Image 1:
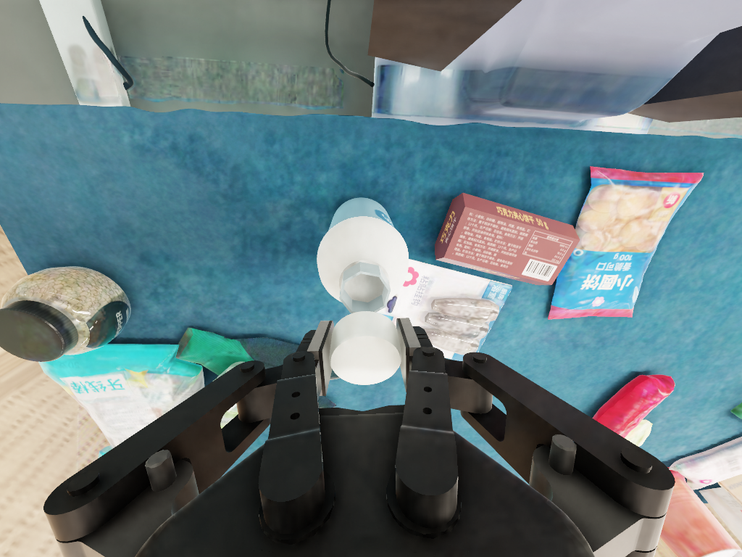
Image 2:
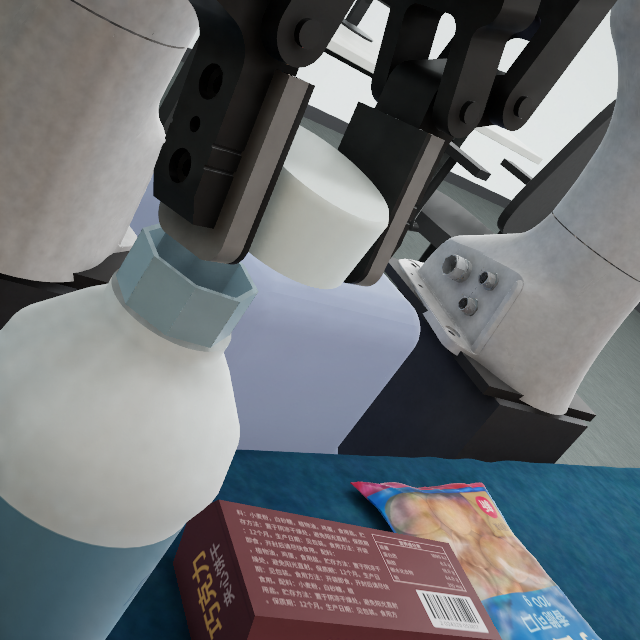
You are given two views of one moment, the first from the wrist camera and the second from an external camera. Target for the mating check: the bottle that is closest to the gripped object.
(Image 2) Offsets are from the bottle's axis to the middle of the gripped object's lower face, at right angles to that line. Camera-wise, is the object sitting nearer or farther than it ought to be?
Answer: nearer

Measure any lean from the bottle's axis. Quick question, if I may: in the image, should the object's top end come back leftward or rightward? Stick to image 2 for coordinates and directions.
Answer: It should come back 3° leftward.

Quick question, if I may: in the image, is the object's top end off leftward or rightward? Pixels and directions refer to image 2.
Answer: It is off 3° rightward.

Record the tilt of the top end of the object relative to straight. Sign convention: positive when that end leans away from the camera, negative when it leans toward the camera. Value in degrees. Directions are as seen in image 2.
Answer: -4°

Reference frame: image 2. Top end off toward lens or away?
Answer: toward

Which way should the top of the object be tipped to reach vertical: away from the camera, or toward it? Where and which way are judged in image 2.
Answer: away

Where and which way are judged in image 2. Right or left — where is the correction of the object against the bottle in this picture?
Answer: Left

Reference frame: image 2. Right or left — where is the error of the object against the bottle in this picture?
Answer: Right
